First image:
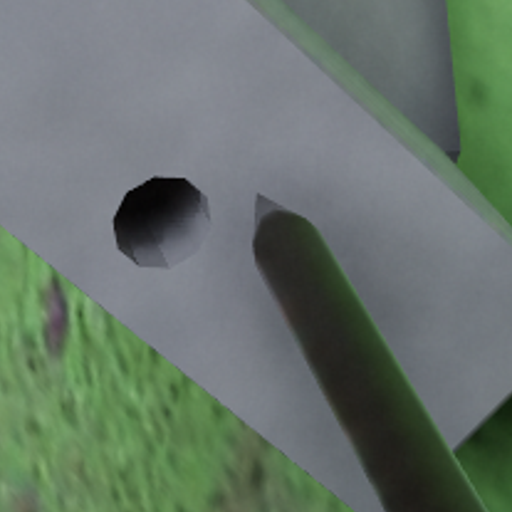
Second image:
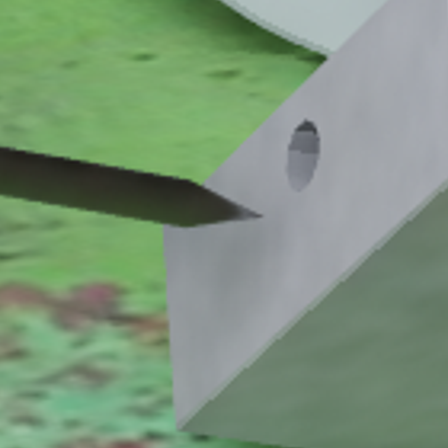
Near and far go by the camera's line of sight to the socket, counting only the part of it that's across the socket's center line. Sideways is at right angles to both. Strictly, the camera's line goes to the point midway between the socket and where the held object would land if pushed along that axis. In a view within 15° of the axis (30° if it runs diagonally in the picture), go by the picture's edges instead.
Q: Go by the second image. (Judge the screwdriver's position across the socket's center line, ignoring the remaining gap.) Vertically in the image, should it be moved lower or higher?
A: Higher
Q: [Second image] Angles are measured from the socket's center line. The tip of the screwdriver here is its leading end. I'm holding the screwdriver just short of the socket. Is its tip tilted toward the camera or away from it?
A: Toward the camera.
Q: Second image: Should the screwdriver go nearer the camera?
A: No
